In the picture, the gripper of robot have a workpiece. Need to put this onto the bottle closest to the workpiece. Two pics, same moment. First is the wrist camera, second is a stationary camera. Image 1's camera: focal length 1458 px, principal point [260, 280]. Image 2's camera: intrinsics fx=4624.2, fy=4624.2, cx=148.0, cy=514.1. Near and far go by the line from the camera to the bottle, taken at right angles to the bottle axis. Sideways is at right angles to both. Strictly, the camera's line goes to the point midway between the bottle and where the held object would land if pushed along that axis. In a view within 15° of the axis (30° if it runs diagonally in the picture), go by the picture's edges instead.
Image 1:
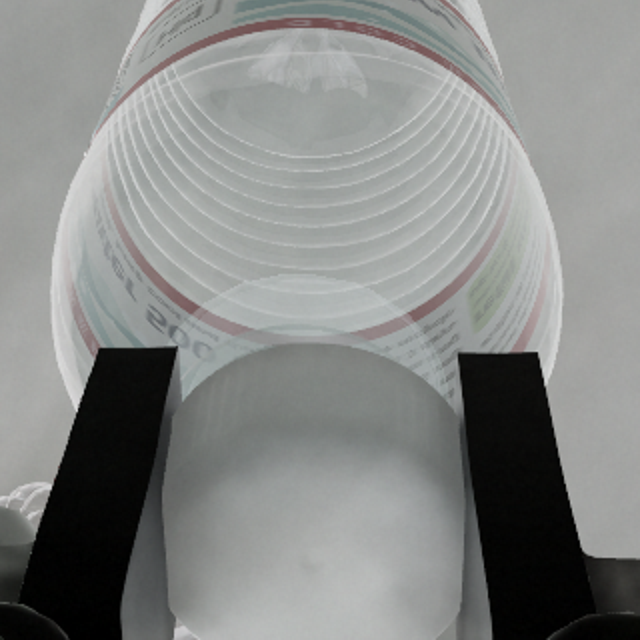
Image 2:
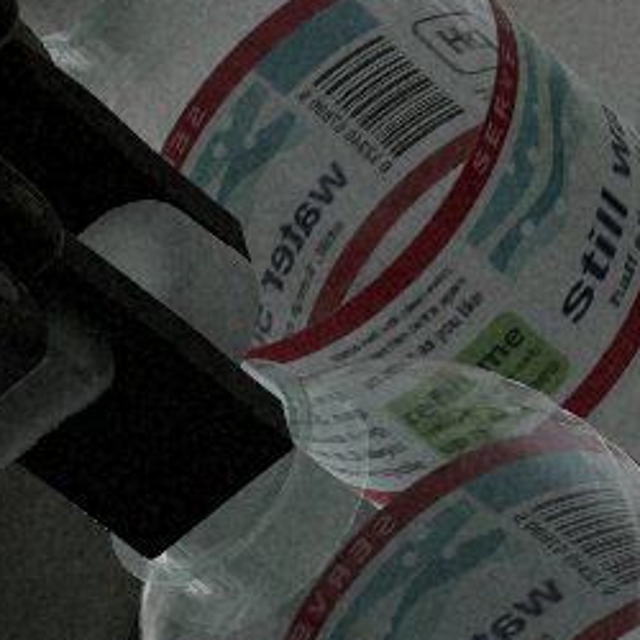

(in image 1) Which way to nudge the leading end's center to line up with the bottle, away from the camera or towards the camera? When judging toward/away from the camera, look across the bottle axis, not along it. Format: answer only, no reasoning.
away
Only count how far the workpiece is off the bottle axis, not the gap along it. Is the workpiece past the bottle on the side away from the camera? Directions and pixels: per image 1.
No
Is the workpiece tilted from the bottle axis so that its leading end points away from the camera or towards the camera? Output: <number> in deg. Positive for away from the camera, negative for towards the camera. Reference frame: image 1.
-2
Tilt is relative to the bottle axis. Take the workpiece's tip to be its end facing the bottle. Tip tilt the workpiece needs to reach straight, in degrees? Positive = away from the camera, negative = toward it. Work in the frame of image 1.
+2°
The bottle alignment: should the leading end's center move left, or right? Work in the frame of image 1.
left
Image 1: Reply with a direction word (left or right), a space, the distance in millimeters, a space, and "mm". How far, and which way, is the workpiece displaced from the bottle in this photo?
right 1.7 mm
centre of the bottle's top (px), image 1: [297, 456]
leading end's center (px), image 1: [315, 479]
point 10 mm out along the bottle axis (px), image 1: [296, 512]
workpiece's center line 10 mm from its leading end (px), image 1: [313, 550]
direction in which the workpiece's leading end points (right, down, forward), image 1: [0.05, -0.46, 0.88]
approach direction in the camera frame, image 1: [0.04, -0.43, 0.90]
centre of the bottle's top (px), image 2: [205, 467]
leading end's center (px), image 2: [164, 357]
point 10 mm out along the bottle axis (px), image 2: [146, 421]
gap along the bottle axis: 16.8 mm
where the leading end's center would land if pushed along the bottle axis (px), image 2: [263, 436]
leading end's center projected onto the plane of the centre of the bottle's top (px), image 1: [316, 385]
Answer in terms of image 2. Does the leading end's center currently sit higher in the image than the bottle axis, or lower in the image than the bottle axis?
higher
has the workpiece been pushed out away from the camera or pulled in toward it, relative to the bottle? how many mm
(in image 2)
pulled in toward the camera, 5.1 mm
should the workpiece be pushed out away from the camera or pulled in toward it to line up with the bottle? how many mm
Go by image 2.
pushed out away from the camera, 5.1 mm
